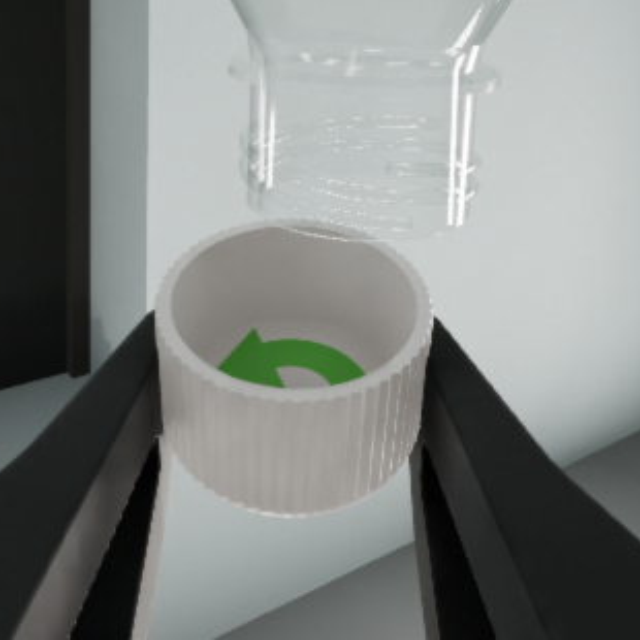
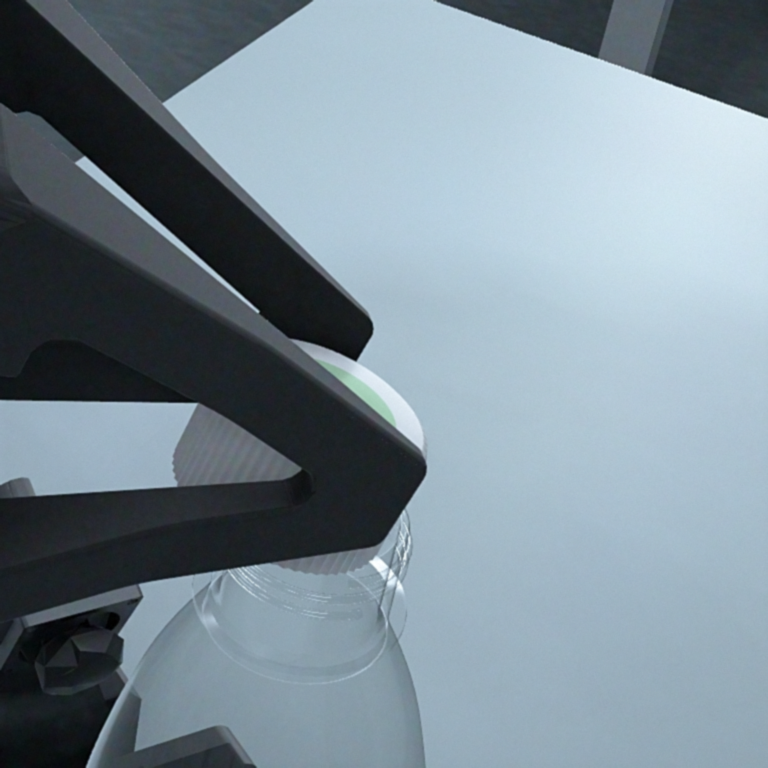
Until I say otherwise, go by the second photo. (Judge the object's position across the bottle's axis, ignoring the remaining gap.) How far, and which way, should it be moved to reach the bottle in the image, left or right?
5.9 mm right

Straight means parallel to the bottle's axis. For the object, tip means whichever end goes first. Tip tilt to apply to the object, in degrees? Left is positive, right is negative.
-14°

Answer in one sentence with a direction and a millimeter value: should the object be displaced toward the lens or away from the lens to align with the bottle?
It should be displaced 9.6 mm away from the lens.

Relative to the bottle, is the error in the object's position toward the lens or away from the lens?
Toward the lens

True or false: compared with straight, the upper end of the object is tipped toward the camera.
False

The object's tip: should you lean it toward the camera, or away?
away
